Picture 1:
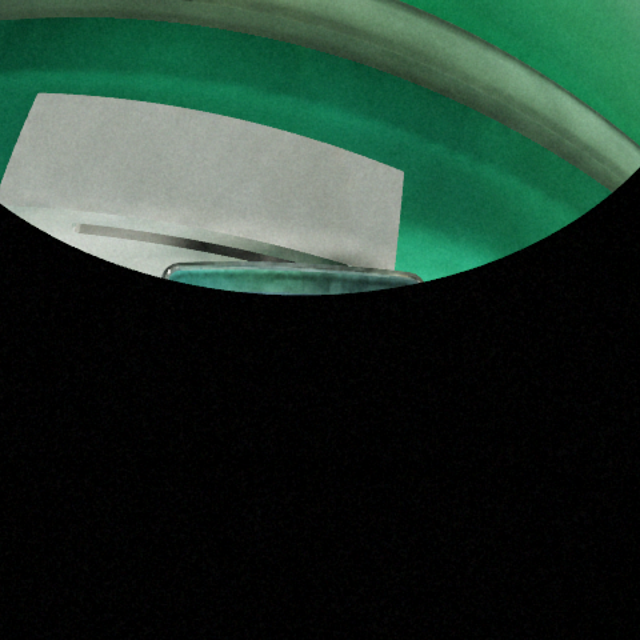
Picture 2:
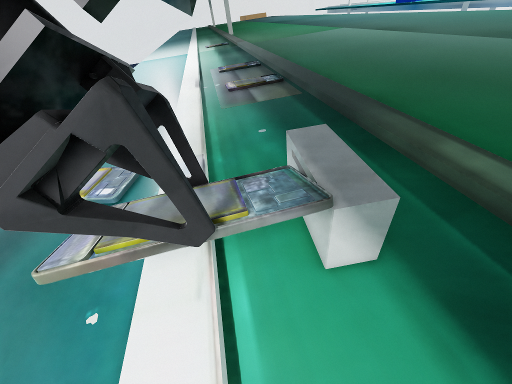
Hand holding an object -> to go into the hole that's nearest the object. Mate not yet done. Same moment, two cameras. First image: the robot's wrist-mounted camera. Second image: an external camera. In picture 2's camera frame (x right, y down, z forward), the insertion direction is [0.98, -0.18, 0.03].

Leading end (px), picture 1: (295, 266)
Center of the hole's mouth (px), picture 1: (196, 245)
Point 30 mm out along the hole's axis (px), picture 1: (179, 332)
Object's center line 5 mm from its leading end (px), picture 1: (294, 280)
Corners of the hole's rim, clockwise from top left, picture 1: (71, 222), (319, 268), (311, 276), (74, 233)
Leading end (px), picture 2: (308, 181)
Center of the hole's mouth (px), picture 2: (303, 173)
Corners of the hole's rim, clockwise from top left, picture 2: (291, 148), (319, 198), (319, 207), (291, 155)
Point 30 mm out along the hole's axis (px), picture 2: (270, 179)
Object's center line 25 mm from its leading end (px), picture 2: (277, 189)
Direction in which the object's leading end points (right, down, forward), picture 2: [0.96, -0.23, 0.13]
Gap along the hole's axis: 5.4 mm
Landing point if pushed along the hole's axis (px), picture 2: (315, 180)
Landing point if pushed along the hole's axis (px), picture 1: (297, 250)

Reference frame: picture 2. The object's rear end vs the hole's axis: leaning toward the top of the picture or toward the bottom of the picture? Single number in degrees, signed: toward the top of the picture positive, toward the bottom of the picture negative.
-3

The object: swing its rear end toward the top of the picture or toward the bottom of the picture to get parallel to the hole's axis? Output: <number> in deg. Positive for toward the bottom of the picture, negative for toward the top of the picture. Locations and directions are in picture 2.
-3

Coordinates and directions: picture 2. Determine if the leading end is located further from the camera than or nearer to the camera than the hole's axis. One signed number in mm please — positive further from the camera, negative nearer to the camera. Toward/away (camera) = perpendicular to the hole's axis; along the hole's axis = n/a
-31.9

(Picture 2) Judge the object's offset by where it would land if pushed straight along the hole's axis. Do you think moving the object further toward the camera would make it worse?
Yes

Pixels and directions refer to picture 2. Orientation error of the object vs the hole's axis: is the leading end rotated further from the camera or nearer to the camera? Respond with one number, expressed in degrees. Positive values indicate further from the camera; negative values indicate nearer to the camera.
6

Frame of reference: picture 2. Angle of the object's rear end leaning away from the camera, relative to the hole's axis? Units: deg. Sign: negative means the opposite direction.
-6

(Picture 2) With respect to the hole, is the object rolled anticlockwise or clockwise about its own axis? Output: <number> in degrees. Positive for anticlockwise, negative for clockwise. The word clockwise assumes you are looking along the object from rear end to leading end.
16

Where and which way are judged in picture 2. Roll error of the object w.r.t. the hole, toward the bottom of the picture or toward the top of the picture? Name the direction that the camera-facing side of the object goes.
Up

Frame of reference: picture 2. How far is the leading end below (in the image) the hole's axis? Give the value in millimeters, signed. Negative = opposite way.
7.3

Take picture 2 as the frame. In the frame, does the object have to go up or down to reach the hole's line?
It has to go up in the frame.

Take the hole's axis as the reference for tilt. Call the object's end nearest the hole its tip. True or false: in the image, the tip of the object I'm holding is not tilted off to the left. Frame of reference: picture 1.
False

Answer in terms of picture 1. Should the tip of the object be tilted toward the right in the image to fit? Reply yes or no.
yes
